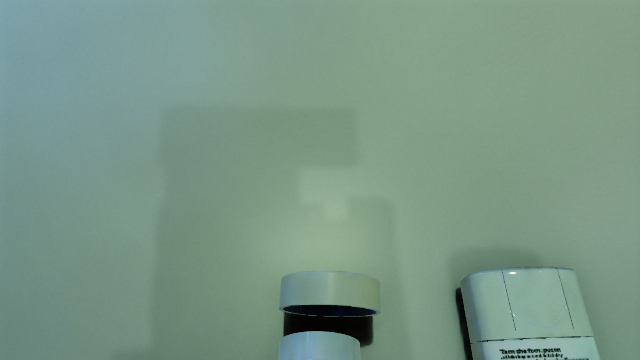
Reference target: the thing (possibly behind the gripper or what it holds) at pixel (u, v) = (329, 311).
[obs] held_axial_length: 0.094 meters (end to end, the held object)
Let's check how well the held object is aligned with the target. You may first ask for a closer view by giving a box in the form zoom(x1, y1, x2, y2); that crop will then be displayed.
zoom(240, 190, 410, 360)
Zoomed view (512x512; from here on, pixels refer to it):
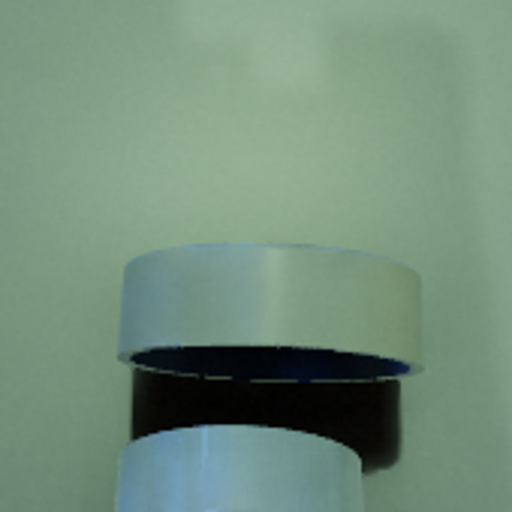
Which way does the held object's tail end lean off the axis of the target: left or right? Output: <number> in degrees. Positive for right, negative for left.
1
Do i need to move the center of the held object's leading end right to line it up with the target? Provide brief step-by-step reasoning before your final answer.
Leading end at (240, 463), target at (269, 365)
Gap along the axis ≈ 11.7 mm
Pushed straight in, it lands at (243, 368)
Its miss has a component of 26.1 px left
Scale that way ≈ 7.7 px/mm
Offset = 26.1 / 7.7 = 3.4 mm
Answer: Yes
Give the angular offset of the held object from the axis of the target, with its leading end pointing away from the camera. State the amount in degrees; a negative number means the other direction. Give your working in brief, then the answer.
If it were straight, the held object would be seen about 88° from end-on
It's seen about 74° from end-on
Its tail end leans 88 - 74 = 14° towards the camera, so its leading end points away from the camera
Answer: 14
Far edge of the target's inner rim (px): (267, 380)
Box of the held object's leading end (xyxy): [118, 425, 360, 496]
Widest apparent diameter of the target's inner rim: 280 px
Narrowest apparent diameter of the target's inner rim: 33 px
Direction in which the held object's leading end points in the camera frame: [0.02, -0.79, 0.61]
